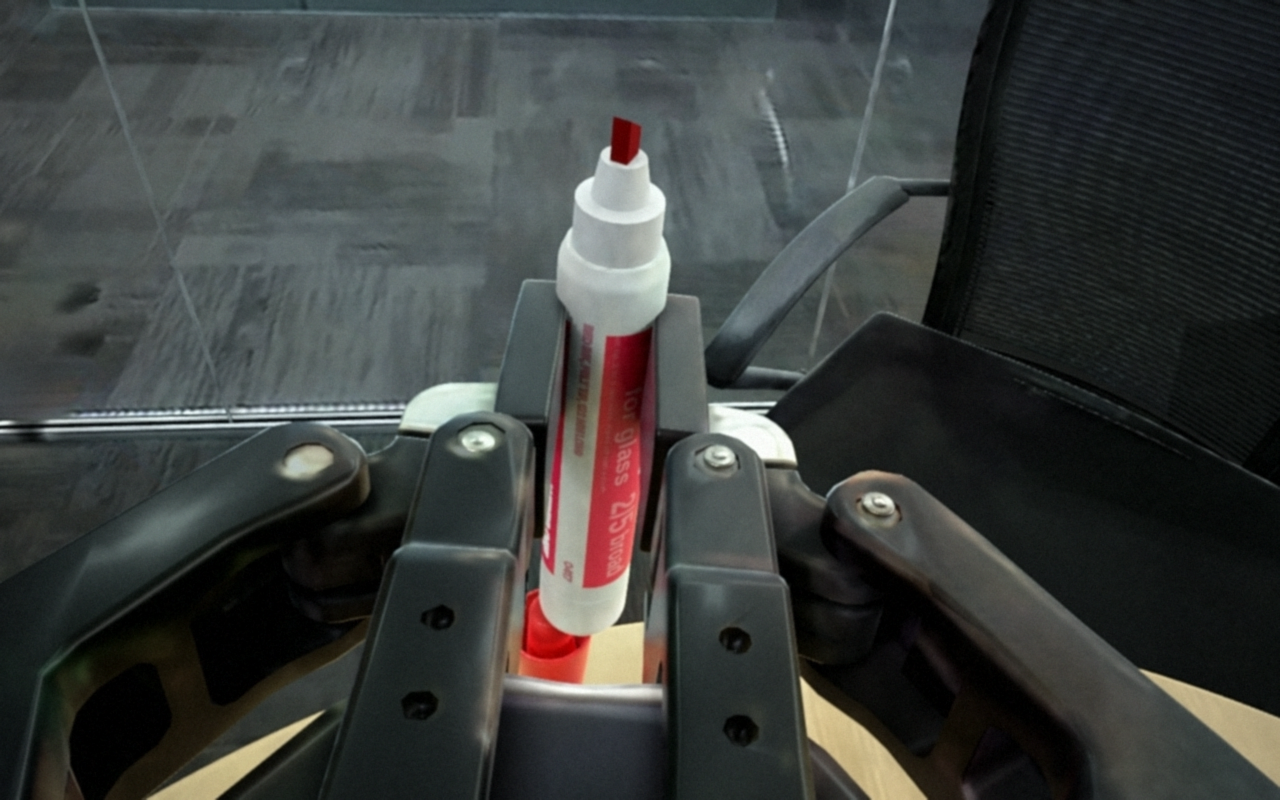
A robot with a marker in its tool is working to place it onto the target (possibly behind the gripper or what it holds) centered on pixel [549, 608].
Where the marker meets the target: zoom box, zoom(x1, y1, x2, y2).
zoom(480, 490, 680, 690)
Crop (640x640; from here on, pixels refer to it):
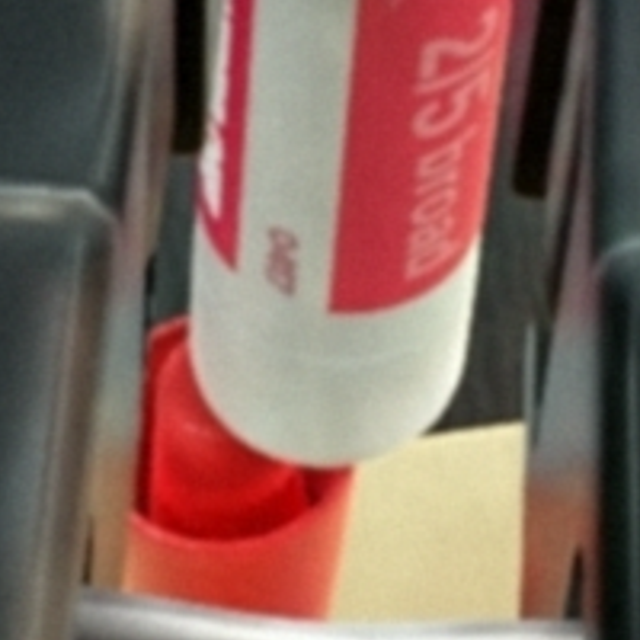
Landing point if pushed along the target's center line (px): [326, 366]
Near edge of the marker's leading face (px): [329, 471]
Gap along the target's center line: 2 mm
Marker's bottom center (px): [326, 352]
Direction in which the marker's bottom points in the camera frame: [-0.10, 0.71, 0.69]
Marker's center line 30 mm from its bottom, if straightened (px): [327, 60]
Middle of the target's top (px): [223, 380]

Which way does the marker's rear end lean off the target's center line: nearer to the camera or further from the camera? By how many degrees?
Nearer, 1 degree

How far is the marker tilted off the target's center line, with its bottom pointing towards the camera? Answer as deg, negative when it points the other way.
-1

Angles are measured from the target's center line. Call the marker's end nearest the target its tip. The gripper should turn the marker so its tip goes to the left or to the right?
So the tip goes to the right.

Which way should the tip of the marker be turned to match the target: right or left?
Right
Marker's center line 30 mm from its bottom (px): [353, 68]

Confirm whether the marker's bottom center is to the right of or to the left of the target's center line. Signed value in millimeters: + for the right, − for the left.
+7

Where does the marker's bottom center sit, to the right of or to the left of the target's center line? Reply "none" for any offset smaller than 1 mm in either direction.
Right

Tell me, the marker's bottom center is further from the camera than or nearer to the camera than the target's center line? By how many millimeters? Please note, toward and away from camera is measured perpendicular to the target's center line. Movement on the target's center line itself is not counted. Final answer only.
Further, 1 mm

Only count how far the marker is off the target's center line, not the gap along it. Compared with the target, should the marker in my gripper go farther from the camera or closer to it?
It should go closer to the camera.
